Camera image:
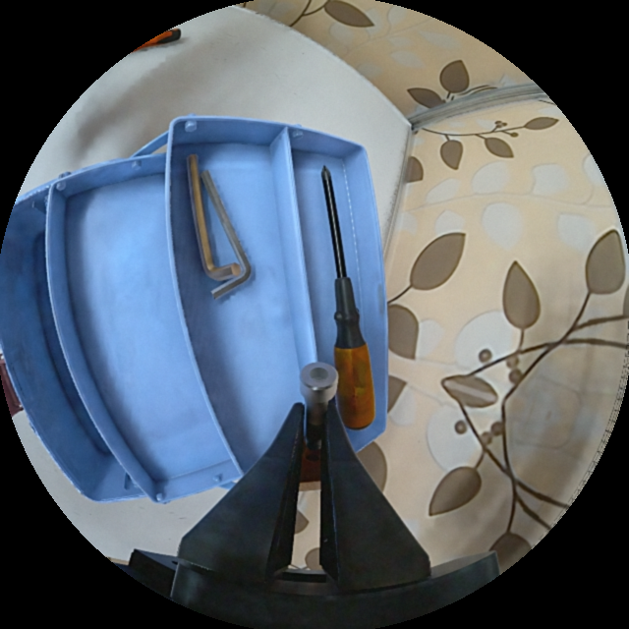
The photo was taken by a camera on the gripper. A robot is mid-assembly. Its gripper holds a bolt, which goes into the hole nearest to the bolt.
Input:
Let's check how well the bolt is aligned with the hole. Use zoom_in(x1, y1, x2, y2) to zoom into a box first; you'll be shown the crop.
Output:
zoom_in(270, 410, 370, 510)
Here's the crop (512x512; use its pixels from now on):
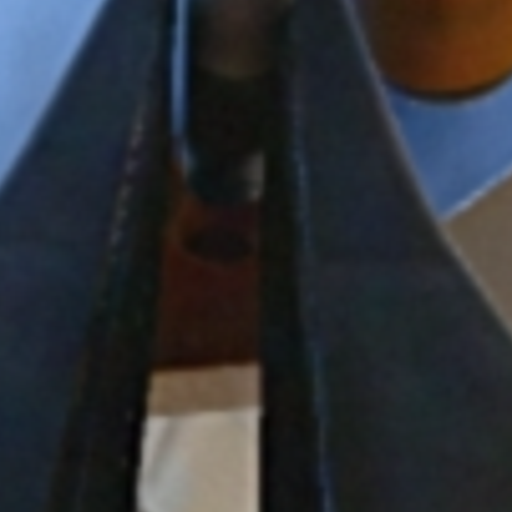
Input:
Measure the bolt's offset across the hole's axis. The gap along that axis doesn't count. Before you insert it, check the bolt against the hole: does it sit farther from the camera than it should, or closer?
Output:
Farther
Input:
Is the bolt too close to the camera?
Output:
No.
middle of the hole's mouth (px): x=220, y=223
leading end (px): x=225, y=174
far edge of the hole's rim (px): x=223, y=184
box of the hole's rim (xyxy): [173, 184, 266, 264]
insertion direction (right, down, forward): [-0.04, 0.84, 0.53]
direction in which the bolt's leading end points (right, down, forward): [-0.03, 0.86, 0.51]
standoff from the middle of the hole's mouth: 10.2 mm
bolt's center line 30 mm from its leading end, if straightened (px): x=238, y=33
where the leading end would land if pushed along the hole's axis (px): x=221, y=209
